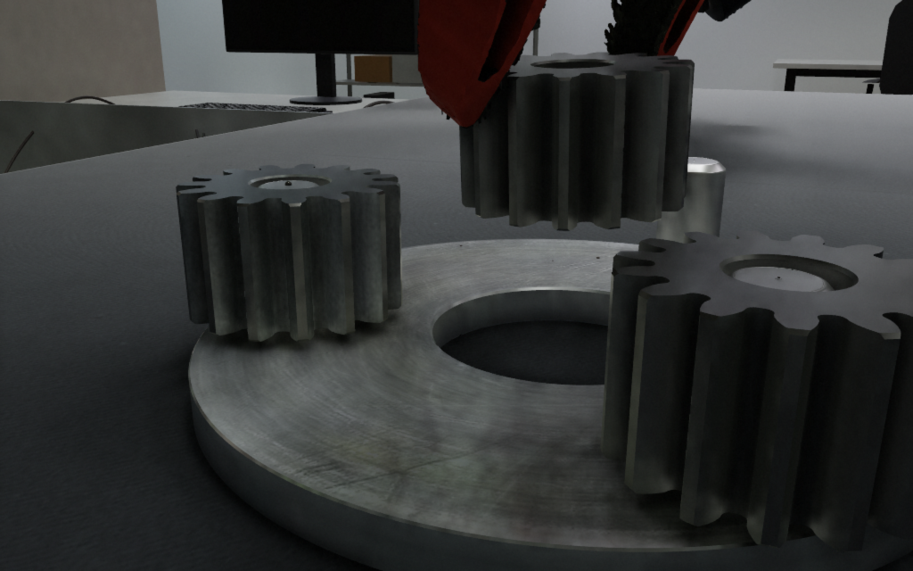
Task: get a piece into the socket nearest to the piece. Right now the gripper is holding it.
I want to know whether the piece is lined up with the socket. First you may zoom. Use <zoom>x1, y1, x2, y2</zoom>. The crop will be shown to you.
<zoom>320, 0, 810, 490</zoom>
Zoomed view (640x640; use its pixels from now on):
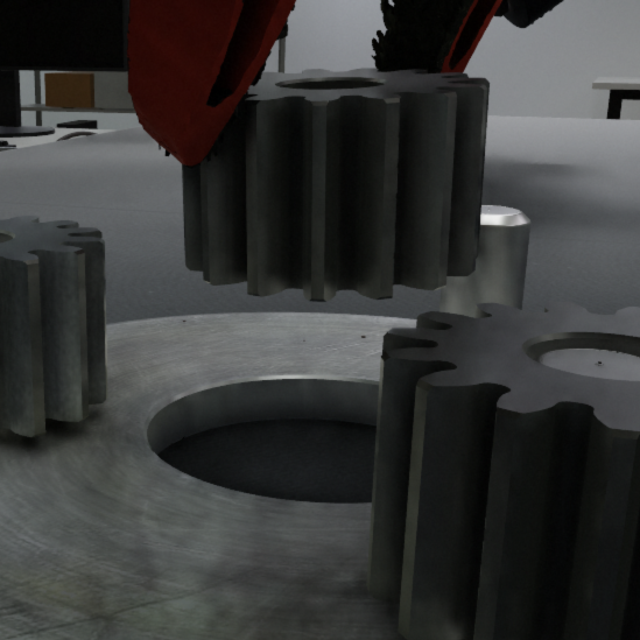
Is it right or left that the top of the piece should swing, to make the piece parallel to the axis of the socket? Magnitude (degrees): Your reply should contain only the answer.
right, 2 degrees
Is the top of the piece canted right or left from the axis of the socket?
left
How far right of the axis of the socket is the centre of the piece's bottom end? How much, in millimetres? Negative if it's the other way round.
0.3
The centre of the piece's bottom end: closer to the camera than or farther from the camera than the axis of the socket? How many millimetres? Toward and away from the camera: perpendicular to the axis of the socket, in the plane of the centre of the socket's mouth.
farther, 8.6 mm
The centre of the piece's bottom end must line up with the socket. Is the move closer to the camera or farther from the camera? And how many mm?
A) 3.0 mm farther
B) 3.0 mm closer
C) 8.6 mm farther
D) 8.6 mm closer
D
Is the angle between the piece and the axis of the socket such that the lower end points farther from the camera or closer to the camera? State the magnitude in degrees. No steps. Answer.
farther, 4 degrees
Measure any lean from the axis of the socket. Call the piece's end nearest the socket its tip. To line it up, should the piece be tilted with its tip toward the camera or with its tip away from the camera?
Tilt it 4° with its tip toward the camera.
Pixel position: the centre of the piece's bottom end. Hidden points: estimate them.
(329, 259)
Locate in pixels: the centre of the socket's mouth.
(319, 429)
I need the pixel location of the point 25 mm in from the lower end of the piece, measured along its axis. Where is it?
(331, 84)
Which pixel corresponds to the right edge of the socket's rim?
(498, 438)
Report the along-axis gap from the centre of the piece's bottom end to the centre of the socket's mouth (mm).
23.4 mm
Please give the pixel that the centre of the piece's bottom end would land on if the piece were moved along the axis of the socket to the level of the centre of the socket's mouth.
(322, 409)
